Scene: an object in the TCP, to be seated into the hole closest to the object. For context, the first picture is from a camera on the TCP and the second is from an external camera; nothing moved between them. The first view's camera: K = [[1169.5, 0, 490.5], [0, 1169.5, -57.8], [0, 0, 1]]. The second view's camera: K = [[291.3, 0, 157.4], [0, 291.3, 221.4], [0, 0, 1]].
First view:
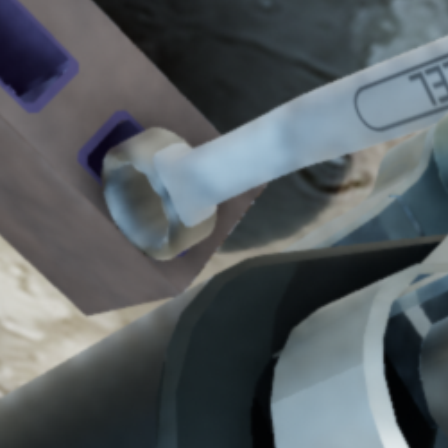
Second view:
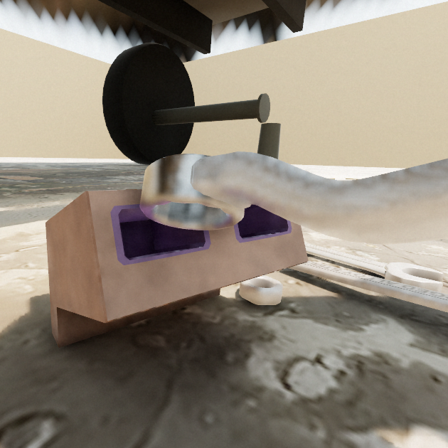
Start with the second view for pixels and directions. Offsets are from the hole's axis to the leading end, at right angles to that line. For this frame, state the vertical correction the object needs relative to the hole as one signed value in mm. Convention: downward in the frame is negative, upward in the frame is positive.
-6.2 mm

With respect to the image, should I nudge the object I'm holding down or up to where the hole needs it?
down

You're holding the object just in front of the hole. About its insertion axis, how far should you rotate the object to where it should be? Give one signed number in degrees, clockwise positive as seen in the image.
-20°
